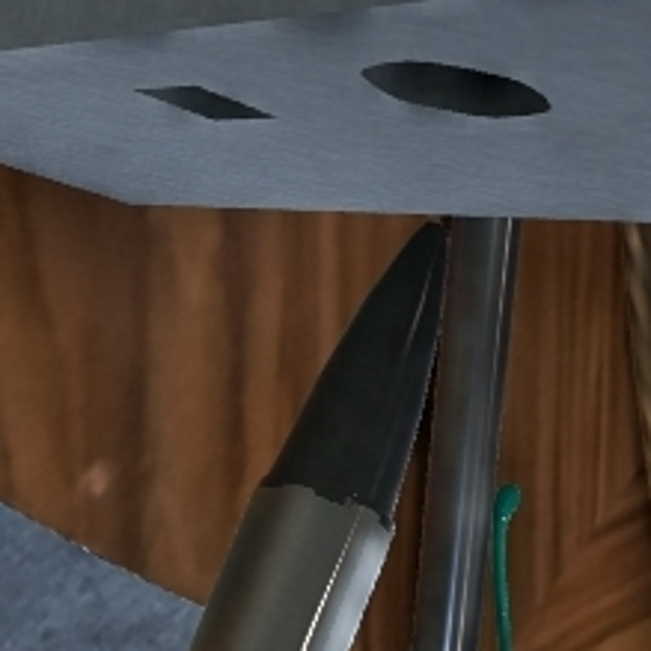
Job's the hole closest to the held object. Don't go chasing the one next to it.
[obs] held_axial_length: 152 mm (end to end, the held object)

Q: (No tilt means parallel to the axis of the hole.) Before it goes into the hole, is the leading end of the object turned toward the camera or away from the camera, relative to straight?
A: away

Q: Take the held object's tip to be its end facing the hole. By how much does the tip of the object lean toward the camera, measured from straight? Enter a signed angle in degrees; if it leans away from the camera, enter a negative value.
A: -12°

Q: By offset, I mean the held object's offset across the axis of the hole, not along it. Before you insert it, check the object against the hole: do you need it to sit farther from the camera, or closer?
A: Farther

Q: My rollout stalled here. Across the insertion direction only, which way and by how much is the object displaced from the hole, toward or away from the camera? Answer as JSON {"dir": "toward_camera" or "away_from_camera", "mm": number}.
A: {"dir": "toward_camera", "mm": 2.3}

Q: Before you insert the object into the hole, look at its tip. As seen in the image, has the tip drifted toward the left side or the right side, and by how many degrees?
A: The right side, 9 degrees

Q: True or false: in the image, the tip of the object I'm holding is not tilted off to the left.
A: True

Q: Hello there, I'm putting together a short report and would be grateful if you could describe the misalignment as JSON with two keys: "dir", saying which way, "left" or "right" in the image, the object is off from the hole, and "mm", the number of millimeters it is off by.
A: {"dir": "right", "mm": 0.7}

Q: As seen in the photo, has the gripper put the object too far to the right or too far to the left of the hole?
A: It has put it too far to the right.
